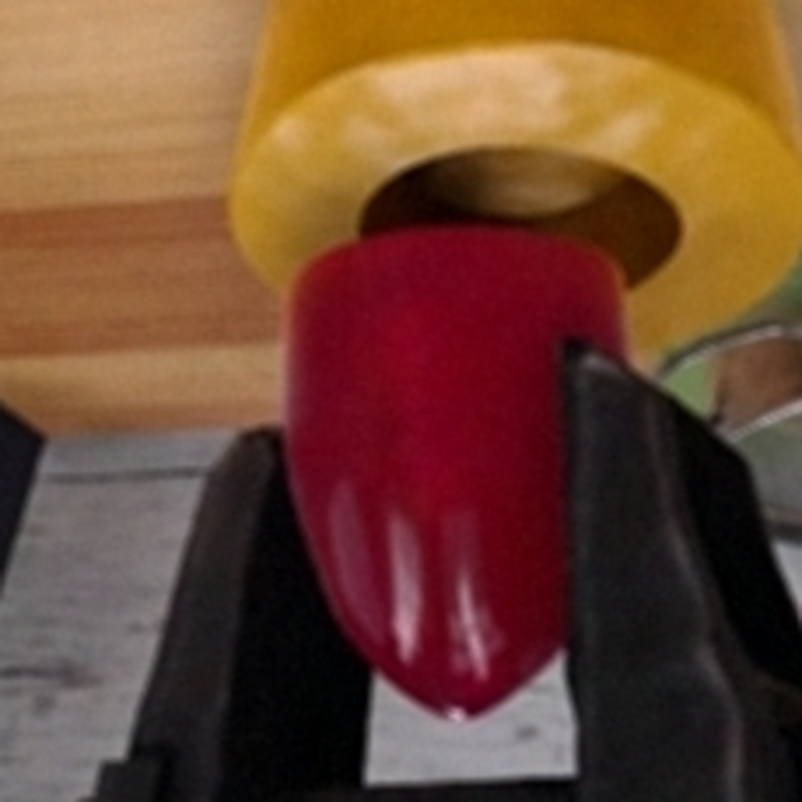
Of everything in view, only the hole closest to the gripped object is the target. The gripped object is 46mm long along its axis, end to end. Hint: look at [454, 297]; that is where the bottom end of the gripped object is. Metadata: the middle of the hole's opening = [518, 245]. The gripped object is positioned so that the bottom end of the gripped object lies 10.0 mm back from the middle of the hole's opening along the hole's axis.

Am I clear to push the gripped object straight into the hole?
Not yet. Swing the gripped object's tail end 5° to the left and 7° toward the viewer, pivoting on its leading end. Move the gripped object 8 mm to the right and 3 mm away from the viewer. Then guide it straight in.
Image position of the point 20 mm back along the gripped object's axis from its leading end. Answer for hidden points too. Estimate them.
[461, 460]
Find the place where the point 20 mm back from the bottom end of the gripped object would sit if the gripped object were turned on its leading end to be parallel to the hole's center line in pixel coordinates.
[446, 453]
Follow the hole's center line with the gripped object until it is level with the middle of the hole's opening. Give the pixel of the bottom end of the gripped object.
[457, 230]
